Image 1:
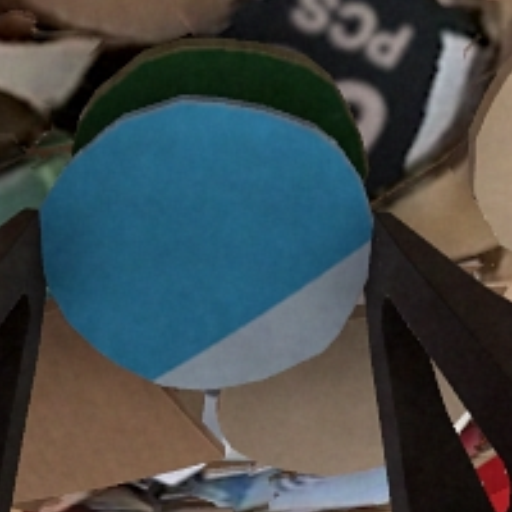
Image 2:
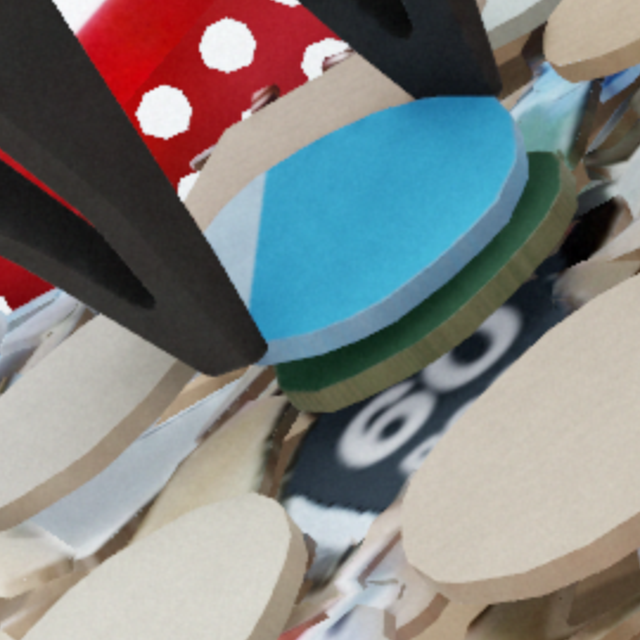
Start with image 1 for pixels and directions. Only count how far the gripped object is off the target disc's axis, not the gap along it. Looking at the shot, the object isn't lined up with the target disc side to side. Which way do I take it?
Right
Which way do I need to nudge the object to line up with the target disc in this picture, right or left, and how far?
Right, 3 mm
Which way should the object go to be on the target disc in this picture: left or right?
right
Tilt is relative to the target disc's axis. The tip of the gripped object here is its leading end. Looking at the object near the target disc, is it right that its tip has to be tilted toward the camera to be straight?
Yes
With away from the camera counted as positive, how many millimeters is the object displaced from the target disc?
9 mm
